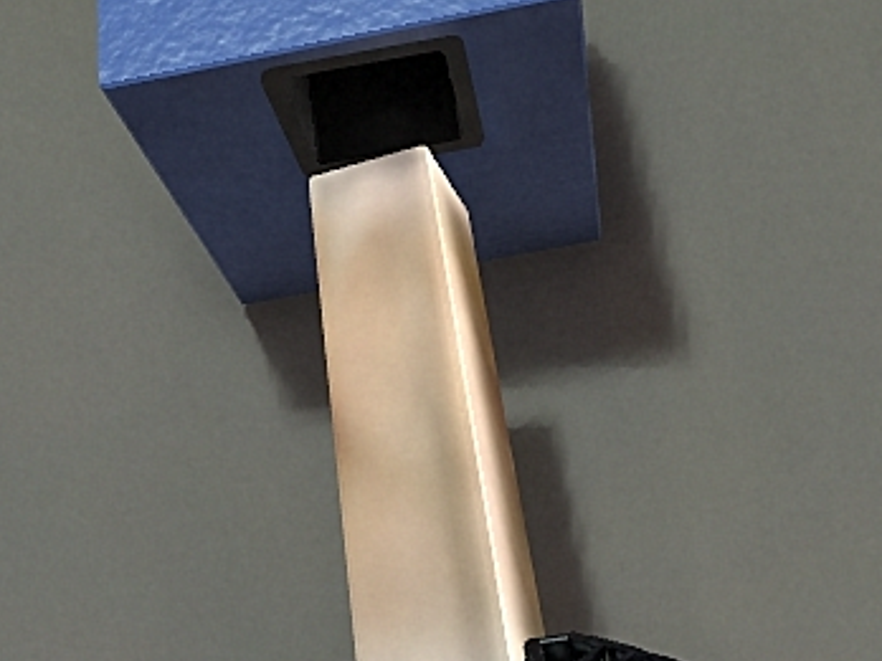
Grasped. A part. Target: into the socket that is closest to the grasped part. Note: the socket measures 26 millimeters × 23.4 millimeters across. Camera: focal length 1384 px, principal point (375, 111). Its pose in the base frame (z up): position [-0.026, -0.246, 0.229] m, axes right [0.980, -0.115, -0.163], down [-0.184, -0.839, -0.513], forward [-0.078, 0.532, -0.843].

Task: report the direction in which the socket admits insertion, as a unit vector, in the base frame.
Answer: [0.00, 1.00, 0.00]
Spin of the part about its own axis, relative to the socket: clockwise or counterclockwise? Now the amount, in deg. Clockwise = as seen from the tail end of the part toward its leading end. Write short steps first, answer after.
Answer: Across its leading end, its midline runs from (332, 208) to (447, 174)
Matched to the socket, that would run from (328, 203) to (449, 179)
So it's rolled about 10° counterclockwise
Answer: 10° counterclockwise
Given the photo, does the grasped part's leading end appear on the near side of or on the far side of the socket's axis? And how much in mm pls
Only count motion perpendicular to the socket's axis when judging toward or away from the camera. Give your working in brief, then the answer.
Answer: Leading end at (389, 191), socket at (377, 110)
Gap along the axis ≈ 14.3 mm
Pushed straight in, it lands at (377, 107)
Its miss has a component of 3.1 px to the near side
Scale that way ≈ 3.6 px/mm
Offset = 3.1 / 3.6 = 0.9 mm
Answer: 0.9 mm to the near side
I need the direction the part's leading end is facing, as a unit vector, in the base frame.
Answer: [-0.01, 1.00, -0.07]
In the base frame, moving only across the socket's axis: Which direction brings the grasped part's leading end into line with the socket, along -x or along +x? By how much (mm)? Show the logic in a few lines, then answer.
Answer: Move right ≈ 0.0 mm, along [1.00, 0.00, -0.09]
Move to the far side ≈ 0.9 mm, along [-0.09, 0.00, -1.00]
x: 0.0 × 1.0 + 0.9 × -0.09 = -0.1 mm
Answer: 0.1 mm -x
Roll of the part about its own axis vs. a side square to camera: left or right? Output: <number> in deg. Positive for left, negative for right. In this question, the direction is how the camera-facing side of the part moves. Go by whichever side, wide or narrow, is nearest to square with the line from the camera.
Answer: 16
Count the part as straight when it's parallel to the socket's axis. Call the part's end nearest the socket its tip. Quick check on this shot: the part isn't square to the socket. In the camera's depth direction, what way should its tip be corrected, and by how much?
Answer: Toward the camera, 4°
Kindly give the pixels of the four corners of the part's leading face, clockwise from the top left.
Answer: (305, 175), (424, 138), (467, 206), (356, 239)
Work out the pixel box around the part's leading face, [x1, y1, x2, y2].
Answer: [305, 138, 467, 239]
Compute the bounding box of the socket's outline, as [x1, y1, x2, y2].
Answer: [280, 47, 465, 166]
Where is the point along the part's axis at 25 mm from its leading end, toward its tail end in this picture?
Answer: (411, 349)
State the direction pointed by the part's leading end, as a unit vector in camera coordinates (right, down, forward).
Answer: [-0.11, -0.80, 0.59]
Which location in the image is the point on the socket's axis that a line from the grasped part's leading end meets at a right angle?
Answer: (389, 194)
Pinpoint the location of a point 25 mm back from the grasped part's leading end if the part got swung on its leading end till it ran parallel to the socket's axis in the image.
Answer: (411, 355)
